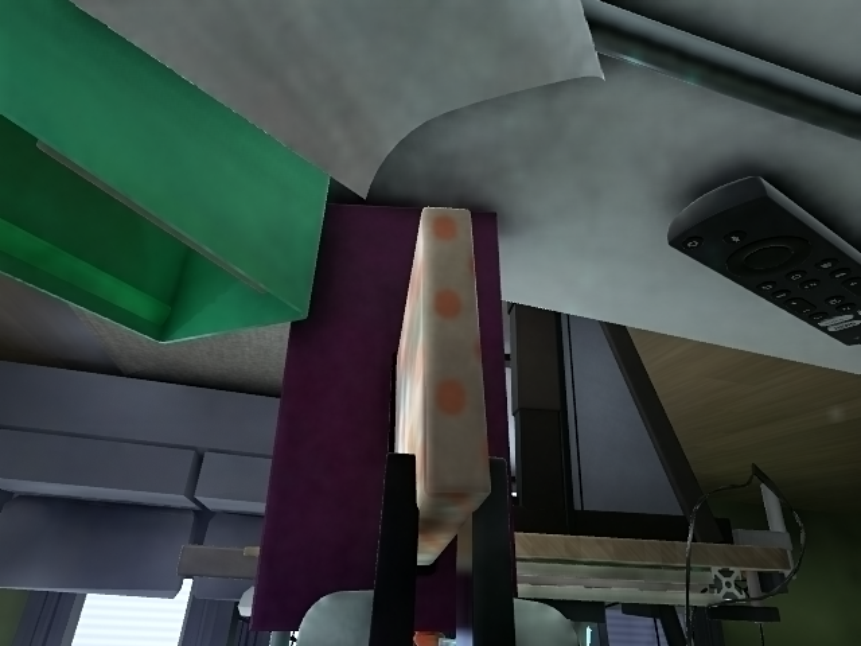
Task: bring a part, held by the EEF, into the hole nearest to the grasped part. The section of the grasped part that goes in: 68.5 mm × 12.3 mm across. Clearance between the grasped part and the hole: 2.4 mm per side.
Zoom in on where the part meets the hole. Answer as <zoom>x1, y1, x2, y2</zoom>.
<zoom>190, 176, 660, 646</zoom>
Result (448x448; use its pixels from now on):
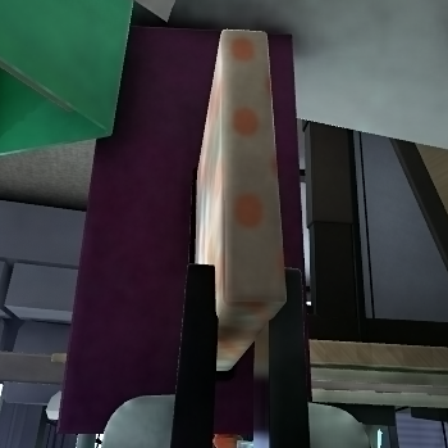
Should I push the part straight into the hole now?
No. Swing the part's rear end 7° down in the image, pivoting on its leading end. Then push it straight in.
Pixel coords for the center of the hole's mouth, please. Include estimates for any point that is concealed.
[212, 264]
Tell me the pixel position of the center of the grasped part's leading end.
[212, 261]
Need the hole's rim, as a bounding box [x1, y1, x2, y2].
[183, 166, 237, 381]
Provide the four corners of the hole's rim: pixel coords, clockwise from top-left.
[192, 166], [237, 167], [237, 381], [183, 380]
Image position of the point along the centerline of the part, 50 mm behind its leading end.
[225, 199]
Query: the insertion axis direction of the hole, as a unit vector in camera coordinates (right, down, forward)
[-0.07, 0.43, 0.90]
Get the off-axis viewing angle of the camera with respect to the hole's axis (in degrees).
12°
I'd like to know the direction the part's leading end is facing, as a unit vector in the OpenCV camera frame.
[-0.10, 0.53, 0.84]
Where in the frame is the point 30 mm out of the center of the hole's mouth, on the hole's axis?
[216, 243]
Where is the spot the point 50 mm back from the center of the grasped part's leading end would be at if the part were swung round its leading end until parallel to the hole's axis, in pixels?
[220, 220]
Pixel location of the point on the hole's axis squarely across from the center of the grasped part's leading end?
[213, 261]
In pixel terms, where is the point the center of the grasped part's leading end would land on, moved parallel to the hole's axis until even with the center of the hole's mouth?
[212, 264]
